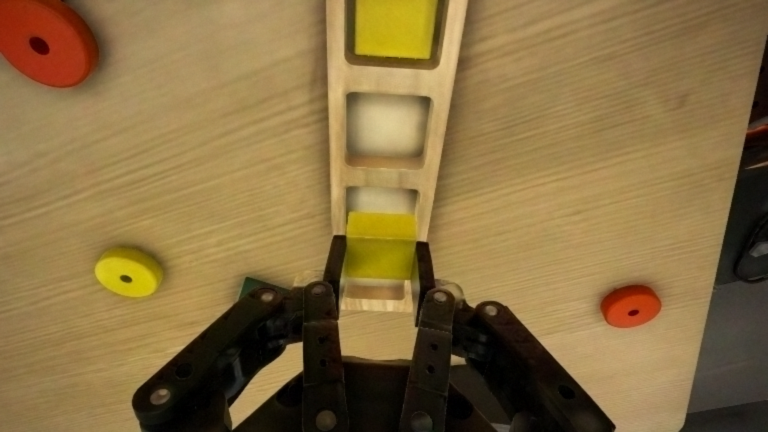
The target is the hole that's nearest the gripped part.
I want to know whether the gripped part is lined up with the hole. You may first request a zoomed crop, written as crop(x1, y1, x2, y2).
crop(300, 150, 440, 290)
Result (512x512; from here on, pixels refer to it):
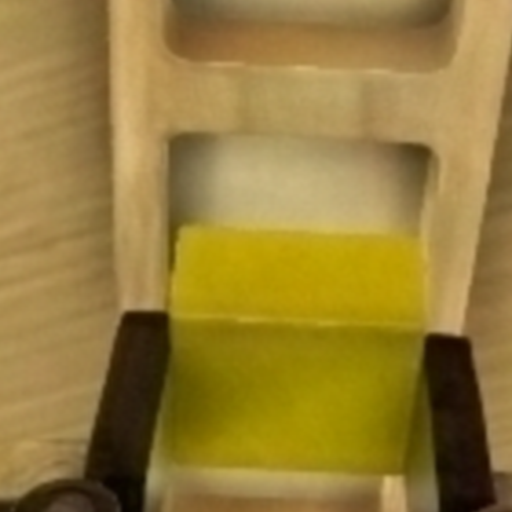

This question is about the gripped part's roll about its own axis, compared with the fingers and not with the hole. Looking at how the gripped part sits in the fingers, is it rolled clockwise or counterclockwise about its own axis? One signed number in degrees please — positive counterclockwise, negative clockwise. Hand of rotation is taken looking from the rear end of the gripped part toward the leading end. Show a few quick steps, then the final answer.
Across its leading end, its midline runs from x=180, y=302 to x=412, y=313
Square in the fingers, that would run from x=180, y=300 to x=412, y=314
So it's rolled about 1° counterclockwise
=> 1

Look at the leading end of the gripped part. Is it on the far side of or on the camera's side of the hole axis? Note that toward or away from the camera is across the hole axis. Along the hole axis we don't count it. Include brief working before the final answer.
Leading end at x=296, y=307, hole at x=295, y=245
Gap along the axis ≈ 19.5 mm
Pushed straight in, it lands at x=296, y=217
Its miss has a component of 27.3 px towards the camera
Scale that way ≈ 5.23 px/mm
Offset = 27.3 / 5.23 = 5.2 mm
=> camera's side

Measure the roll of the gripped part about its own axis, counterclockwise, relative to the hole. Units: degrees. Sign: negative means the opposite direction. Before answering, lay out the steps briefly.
Across its leading end, its midline runs from x=180, y=302 to x=412, y=313
Matched to the hole, that would run from x=180, y=300 to x=412, y=314
So it's rolled about 1° counterclockwise
=> 1

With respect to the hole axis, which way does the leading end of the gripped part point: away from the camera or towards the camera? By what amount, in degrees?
towards, 5 deg

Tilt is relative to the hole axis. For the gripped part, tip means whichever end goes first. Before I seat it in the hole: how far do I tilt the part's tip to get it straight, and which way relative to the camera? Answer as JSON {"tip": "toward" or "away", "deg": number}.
{"tip": "away", "deg": 5}

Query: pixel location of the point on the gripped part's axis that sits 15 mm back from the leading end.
x=293, y=393

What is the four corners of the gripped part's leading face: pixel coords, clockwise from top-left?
x=178, y=221, x=424, y=233, x=402, y=385, x=181, y=375

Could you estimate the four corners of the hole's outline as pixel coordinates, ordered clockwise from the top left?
x=162, y=131, x=444, y=145, x=413, y=346, x=161, y=335

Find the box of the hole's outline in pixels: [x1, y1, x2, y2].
[161, 131, 444, 346]

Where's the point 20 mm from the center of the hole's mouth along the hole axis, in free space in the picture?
x=295, y=338

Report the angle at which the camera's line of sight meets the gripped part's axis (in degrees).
48 deg
